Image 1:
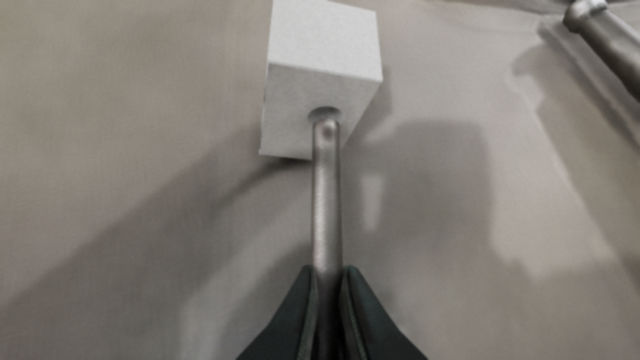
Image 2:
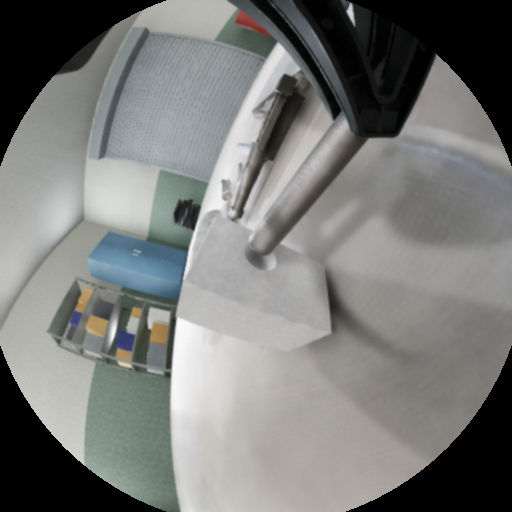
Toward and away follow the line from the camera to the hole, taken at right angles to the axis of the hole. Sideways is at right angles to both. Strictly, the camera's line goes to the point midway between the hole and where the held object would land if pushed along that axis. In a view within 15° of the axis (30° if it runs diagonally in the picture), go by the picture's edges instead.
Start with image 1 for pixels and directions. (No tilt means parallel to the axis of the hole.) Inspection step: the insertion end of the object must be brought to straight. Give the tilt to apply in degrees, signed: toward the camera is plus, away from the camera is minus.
-3°
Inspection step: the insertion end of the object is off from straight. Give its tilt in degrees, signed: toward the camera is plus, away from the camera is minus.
3°
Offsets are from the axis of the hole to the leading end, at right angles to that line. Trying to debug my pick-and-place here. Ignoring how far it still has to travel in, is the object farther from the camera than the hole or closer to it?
Closer
